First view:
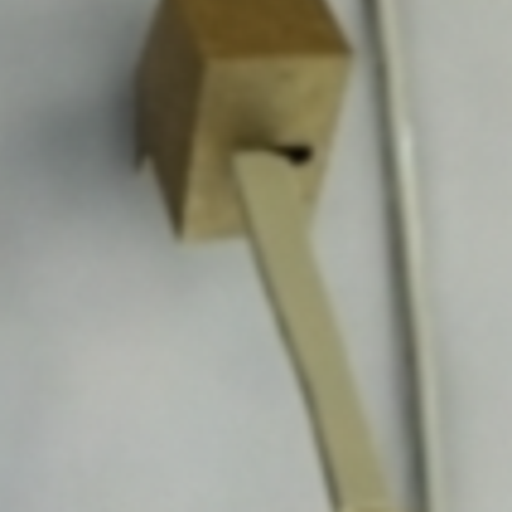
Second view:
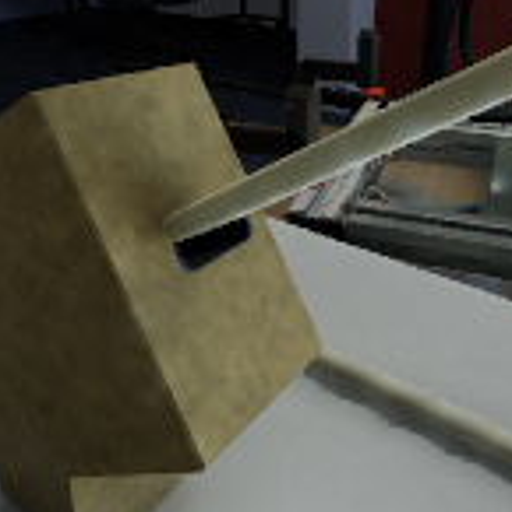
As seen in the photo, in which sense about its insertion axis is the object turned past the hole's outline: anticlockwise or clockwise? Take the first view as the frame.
clockwise
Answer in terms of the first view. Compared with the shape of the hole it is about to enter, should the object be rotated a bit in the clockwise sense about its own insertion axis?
No
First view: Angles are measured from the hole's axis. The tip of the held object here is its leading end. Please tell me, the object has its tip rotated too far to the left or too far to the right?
Too far to the right.
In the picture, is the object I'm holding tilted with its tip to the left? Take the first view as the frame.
No
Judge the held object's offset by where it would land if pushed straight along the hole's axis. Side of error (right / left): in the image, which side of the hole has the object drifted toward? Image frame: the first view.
Left
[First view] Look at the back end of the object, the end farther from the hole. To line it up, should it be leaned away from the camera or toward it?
Away
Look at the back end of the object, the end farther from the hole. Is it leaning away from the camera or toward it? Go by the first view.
Toward it
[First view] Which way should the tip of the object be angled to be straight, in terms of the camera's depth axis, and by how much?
Toward the camera, 4.5°
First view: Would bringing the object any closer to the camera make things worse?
Yes
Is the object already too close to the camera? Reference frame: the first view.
Yes
